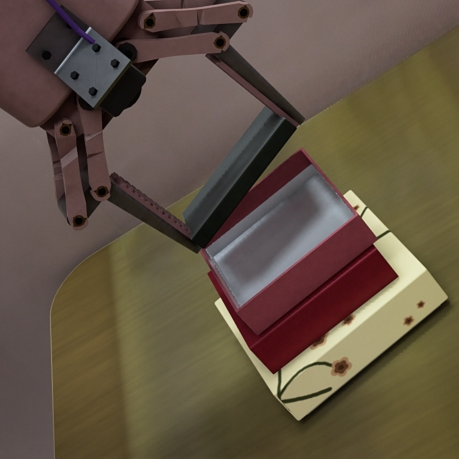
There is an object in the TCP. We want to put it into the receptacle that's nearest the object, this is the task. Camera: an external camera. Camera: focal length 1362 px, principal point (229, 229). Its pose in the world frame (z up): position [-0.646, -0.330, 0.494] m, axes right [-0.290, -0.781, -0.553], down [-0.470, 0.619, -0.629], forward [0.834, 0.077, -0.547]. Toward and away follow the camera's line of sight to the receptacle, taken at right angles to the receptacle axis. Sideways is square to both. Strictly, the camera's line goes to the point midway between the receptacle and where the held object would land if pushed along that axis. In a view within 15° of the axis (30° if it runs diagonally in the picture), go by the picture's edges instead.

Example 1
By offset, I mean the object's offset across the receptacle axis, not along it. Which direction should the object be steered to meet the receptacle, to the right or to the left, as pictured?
It should be steered to the left.
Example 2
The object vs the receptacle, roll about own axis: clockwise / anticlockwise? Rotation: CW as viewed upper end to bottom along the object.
anticlockwise
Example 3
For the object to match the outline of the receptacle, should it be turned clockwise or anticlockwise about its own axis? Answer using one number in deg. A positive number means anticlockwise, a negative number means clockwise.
-4
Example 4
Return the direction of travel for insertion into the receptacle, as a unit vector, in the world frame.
[0.00, 0.00, -1.00]
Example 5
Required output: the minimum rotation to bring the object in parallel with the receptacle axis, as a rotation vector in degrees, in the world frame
[14, -21, 0]
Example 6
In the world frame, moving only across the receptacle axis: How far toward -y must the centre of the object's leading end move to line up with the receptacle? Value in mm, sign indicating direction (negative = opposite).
-4.9
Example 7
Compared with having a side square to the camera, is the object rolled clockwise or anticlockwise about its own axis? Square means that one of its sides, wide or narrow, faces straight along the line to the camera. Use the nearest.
clockwise
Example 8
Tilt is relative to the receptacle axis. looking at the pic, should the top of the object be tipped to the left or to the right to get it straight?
right
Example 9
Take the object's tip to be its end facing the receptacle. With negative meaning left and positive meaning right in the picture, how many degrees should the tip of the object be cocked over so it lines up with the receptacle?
-12°
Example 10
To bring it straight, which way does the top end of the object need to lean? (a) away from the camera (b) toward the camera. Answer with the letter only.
b
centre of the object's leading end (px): (242, 178)
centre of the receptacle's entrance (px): (270, 225)
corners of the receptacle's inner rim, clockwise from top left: (193, 236), (301, 148), (356, 214), (237, 309)
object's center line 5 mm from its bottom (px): (234, 172)
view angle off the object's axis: 80°
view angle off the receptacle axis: 56°
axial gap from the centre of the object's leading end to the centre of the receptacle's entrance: 34.7 mm
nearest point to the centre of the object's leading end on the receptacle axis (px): (235, 184)
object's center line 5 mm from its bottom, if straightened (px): (236, 172)
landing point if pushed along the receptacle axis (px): (277, 219)
